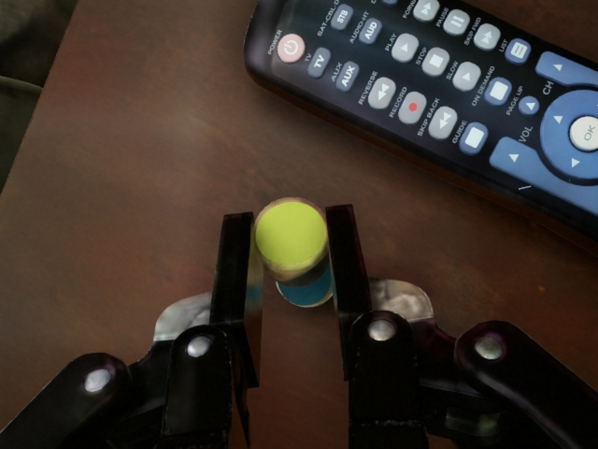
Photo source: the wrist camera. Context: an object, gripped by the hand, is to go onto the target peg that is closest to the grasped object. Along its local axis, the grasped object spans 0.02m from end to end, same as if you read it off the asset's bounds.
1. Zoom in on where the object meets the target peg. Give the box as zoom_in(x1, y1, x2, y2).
zoom_in(220, 200, 400, 380)
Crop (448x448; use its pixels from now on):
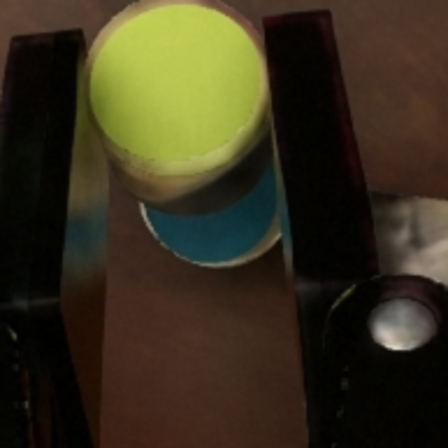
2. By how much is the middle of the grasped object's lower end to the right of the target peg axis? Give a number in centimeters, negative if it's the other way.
-0.24
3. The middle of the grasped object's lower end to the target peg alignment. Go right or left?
right
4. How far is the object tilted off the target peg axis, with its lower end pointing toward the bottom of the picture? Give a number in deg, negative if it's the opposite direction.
9.9
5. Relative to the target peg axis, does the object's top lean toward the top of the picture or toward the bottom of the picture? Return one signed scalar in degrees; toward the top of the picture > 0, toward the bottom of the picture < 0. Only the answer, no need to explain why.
9.9
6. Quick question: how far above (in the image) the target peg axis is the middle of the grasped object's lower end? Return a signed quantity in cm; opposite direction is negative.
0.47
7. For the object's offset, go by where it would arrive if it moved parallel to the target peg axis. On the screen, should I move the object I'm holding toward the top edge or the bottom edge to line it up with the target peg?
bottom
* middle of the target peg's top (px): (216, 184)
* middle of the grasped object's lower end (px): (190, 134)
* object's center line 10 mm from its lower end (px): (183, 107)
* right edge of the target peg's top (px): (296, 184)
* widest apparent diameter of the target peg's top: 160 px
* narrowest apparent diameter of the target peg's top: 157 px
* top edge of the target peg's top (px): (215, 105)
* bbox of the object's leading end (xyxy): [105, 53, 275, 218]
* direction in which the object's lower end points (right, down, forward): [0.06, 0.31, 0.95]
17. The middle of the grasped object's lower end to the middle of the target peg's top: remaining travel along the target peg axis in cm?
Can't tell exactly from nearly end-on: roughly 0.00 to 1.40 cm. A look from the side would help.
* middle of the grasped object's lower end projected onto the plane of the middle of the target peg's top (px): (194, 143)
